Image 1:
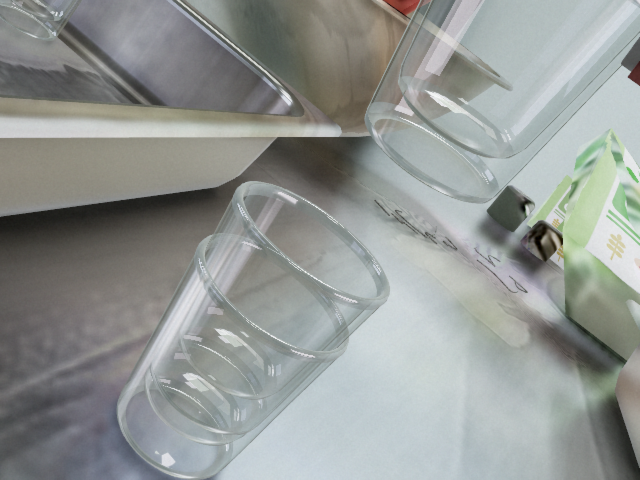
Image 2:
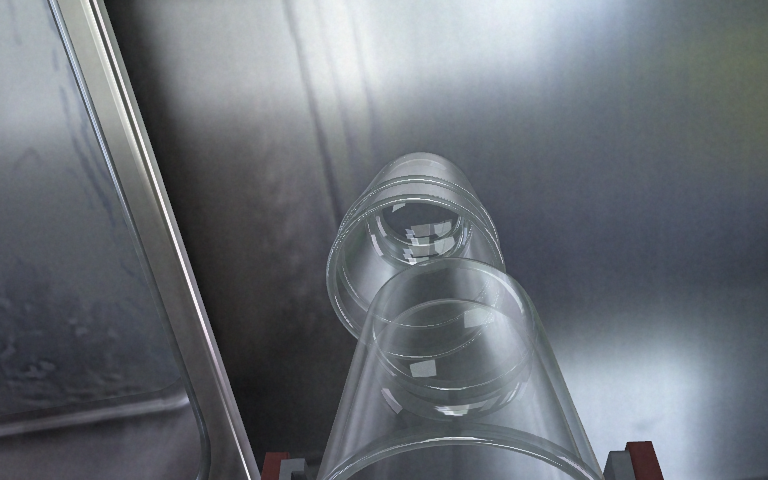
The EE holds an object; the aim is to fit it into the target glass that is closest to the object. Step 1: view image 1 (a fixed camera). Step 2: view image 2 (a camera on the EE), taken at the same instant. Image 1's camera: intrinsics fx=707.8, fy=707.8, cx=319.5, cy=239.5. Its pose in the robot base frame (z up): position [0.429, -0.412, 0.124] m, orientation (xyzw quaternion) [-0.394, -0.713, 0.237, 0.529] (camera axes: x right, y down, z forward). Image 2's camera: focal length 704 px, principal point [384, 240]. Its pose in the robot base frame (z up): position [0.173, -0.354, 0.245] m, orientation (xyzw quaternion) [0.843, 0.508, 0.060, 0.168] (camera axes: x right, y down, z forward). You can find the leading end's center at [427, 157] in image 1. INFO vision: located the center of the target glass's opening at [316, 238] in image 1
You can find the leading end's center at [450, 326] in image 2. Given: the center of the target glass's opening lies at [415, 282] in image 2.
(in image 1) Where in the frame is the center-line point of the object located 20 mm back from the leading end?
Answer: [471, 93]
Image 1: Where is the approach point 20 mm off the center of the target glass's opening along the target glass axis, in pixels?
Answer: [358, 182]
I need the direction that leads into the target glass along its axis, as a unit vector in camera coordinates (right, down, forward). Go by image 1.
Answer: [-0.57, 0.75, 0.33]
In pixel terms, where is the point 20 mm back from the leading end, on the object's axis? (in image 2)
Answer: [452, 384]
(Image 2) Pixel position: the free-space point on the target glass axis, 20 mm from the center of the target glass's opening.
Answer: [412, 313]
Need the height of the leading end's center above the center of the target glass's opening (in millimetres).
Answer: 36.4
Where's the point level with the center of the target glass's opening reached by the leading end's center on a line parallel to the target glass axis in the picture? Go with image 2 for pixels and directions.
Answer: [448, 267]
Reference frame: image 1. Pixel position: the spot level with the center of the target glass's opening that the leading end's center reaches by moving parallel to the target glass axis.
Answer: [347, 260]
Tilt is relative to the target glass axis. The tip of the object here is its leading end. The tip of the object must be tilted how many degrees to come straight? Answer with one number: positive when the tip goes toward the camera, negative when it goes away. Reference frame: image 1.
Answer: +10°
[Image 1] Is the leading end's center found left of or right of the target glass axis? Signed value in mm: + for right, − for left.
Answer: +10.5
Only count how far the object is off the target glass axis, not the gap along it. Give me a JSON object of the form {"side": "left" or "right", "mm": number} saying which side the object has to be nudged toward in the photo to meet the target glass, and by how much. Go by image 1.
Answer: {"side": "left", "mm": 10.5}
